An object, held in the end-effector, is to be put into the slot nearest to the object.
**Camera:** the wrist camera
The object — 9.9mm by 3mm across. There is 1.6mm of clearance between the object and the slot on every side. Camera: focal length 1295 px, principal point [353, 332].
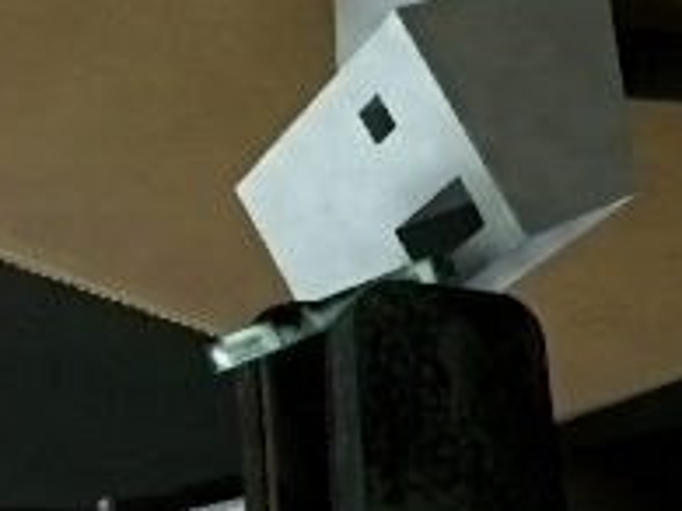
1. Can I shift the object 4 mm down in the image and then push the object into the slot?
Not yet. That move goes the wrong way. Swing the object's tail end 6.3 deg towards the camera, pivoting on its leading end. Twist it 11.3 deg counterclockwise, as seen from its tail end. Shift the object 4 mm up in the image. Then push it straight in.
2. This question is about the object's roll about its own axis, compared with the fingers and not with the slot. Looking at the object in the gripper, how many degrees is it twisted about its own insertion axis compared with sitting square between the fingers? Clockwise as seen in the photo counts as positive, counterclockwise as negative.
10.7°
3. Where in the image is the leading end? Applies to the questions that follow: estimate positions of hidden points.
[427, 272]
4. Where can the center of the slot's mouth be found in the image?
[438, 227]
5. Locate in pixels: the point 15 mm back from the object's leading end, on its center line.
[315, 317]
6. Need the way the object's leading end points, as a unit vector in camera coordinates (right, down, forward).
[0.78, -0.33, 0.53]
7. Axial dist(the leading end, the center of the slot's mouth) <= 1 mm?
No
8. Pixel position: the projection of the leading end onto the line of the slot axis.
[412, 237]
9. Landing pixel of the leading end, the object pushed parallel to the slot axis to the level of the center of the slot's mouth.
[453, 262]
